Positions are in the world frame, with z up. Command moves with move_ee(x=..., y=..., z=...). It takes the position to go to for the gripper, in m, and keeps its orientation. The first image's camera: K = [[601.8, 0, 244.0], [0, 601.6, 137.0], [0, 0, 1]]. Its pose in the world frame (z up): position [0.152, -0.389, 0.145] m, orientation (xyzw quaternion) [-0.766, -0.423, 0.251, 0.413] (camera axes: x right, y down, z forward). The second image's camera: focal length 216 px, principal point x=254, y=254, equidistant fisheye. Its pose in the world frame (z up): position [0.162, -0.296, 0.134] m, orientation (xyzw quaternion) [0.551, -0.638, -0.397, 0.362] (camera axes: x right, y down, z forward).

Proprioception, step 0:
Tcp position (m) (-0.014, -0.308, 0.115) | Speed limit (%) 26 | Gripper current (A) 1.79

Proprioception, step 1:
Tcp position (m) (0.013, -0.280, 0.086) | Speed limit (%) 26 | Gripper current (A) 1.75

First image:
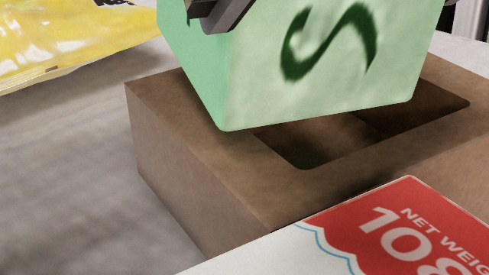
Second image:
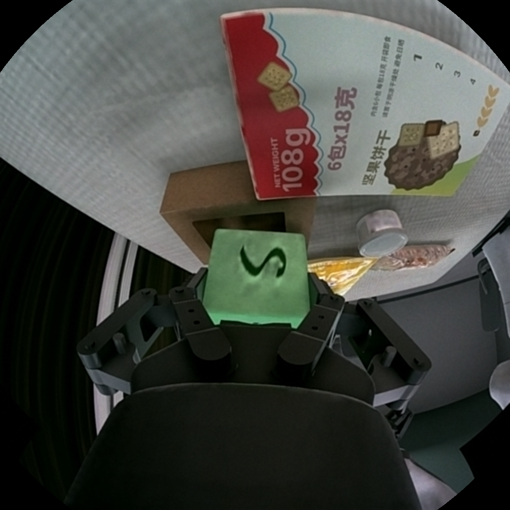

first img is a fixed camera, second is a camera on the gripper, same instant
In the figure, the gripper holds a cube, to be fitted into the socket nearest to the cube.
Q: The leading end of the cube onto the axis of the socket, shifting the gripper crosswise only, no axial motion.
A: move_ee(x=0.029, y=-0.270, z=0.086)
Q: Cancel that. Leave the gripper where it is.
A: move_ee(x=0.013, y=-0.280, z=0.086)
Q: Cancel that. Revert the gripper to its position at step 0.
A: move_ee(x=-0.014, y=-0.308, z=0.115)
